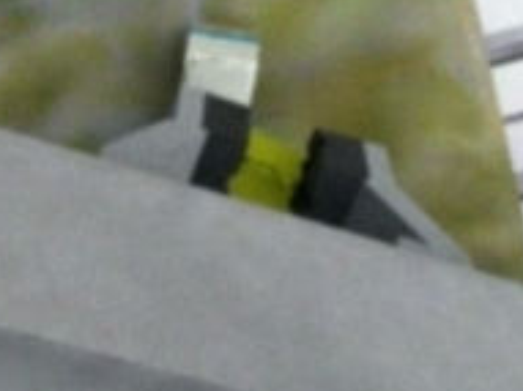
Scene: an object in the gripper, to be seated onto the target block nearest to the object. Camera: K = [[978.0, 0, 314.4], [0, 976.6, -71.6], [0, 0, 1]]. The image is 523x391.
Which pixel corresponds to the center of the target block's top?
(212, 109)
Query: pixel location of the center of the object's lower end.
(252, 167)
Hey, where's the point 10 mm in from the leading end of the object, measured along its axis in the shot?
(251, 195)
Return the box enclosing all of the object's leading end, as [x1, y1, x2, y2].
[201, 122, 303, 211]
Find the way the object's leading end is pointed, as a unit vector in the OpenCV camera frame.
[-0.04, -0.32, 0.95]
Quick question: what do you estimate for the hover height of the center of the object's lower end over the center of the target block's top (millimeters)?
16.4
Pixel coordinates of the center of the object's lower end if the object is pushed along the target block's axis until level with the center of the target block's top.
(254, 126)
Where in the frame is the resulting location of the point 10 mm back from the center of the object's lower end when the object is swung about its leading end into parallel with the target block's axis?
(251, 195)
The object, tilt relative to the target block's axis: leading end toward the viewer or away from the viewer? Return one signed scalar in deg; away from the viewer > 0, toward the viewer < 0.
0
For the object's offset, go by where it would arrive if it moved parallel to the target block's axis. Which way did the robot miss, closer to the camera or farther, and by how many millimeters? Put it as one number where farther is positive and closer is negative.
+3.8 mm
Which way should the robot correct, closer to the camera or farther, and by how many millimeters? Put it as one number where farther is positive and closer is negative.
-3.8 mm
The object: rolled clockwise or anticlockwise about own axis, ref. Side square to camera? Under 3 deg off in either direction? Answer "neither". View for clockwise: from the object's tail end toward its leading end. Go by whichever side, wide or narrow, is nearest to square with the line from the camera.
Clockwise
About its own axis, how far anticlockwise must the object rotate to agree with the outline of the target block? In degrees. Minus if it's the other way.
17
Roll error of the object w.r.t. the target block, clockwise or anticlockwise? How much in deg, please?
17 deg clockwise
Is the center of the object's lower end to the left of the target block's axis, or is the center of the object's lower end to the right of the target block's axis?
Right
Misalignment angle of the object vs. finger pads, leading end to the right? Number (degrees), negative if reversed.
0
